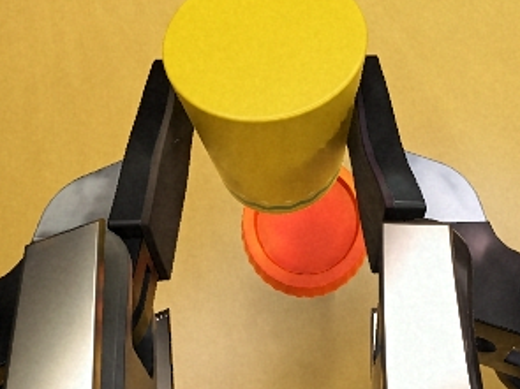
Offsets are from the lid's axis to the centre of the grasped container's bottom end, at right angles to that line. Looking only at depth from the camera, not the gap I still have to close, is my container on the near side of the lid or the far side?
It's on the near side.

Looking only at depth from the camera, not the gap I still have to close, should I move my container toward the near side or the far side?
Toward the far side.

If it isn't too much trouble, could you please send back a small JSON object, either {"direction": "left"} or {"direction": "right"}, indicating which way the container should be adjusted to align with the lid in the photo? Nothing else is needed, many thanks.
{"direction": "right"}
